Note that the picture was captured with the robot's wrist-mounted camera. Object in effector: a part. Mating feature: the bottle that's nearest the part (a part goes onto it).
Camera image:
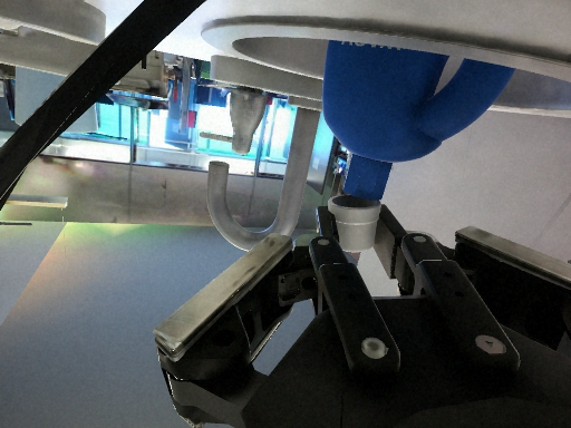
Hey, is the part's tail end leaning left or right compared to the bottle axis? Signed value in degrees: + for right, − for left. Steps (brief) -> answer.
Leading end at (354, 201)
20 mm back along its center line: (352, 238)
If it were straight, that would be at (344, 237)
The difference has a component of 7.8 px right
At about 2.0 px/mm, that's 7.8 / 2.0 = 3.9 mm
Its tail end leans asin(3.9 / 20) = 11° that way, so its leading end points left
Answer: +11
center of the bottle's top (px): (361, 193)
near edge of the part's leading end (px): (352, 208)
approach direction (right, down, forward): [0.18, -0.93, -0.33]
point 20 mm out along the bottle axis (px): (352, 230)
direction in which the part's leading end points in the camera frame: [-0.02, -0.95, -0.32]
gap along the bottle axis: 3.7 mm
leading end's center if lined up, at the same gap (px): (360, 200)
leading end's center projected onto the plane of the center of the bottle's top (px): (356, 193)
